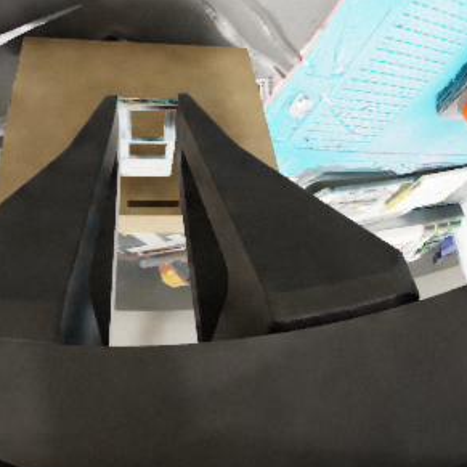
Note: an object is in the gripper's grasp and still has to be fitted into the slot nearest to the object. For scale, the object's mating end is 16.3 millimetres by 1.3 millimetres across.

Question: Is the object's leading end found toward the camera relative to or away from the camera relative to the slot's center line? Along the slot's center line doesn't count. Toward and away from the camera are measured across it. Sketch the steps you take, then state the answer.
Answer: Leading end at (144, 175), slot at (153, 204)
Gap along the axis ≈ 11.8 mm
Pushed straight in, it lands at (141, 191)
Its miss has a component of 9.1 px away from the camera
Scale that way ≈ 2.59 px/mm
Offset = 9.1 / 2.59 = 3.5 mm
So: away

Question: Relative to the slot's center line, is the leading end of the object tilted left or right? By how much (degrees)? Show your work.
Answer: Leading end at (144, 175)
30 mm back along its center line: (149, 118)
If it were straight, that would be at (157, 120)
The difference has a component of 8.8 px left
At about 3.75 px/mm, that's 8.8 / 3.75 = 2.3 mm
Its rear end leans asin(2.3 / 30) = 4° that way, so its leading end points right
So: right, 4°

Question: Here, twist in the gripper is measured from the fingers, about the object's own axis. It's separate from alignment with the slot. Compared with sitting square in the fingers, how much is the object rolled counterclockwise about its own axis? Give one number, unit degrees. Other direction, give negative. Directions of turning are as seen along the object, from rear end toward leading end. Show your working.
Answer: Across its leading end, its midline runs from (120, 174) to (169, 175)
Square in the fingers, that would run from (120, 175) to (169, 174)
So it's rolled about 1° clockwise
So: -1

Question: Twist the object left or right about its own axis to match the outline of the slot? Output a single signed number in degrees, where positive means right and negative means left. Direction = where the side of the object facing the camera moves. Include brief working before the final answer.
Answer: Across its leading end, its midline runs from (120, 174) to (169, 175)
Matched to the slot, that would run from (120, 175) to (169, 174)
So it's rolled about 2° left
So: +2

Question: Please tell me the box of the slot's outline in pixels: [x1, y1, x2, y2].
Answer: [127, 200, 179, 207]

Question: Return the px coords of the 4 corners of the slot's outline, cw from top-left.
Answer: (127, 200), (179, 200), (179, 207), (127, 207)

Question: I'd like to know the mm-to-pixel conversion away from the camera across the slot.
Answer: 2.6

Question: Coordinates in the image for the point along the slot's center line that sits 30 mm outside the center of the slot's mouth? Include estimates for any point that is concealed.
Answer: (167, 159)

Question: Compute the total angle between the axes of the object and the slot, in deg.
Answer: 4°
